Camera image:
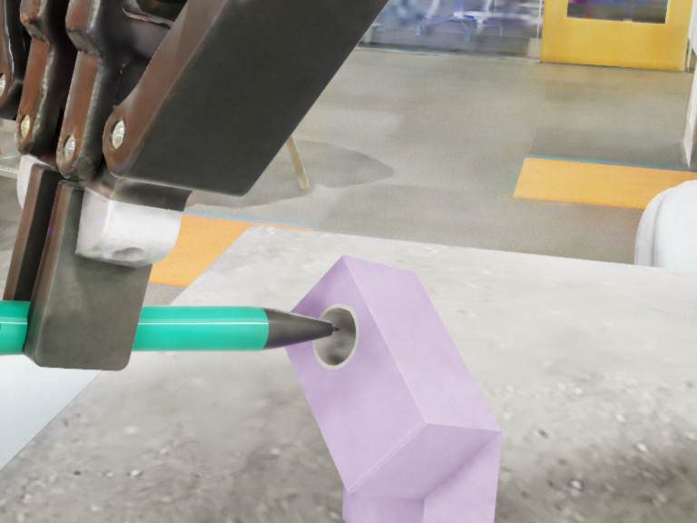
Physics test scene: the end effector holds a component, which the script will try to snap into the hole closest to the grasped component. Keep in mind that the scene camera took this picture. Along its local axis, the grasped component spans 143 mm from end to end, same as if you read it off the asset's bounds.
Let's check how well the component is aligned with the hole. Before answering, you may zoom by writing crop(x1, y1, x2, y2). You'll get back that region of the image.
crop(240, 240, 400, 400)
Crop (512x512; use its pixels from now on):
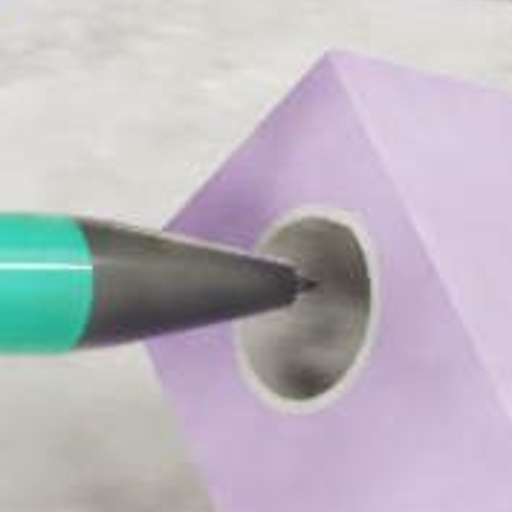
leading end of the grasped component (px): (313, 284)
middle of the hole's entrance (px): (306, 306)
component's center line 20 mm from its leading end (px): (100, 283)
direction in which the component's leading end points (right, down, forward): [0.80, 0.04, 0.60]
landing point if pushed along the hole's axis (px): (328, 287)
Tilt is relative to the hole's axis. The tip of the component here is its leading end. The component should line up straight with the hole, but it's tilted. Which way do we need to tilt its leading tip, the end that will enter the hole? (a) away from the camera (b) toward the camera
a
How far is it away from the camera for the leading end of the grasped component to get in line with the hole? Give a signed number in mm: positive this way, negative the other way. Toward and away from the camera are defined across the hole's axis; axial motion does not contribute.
2.1
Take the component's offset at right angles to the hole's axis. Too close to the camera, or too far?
Too close.
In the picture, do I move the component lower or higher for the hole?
Move it lower in the picture.
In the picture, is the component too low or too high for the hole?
It's too high in the picture.
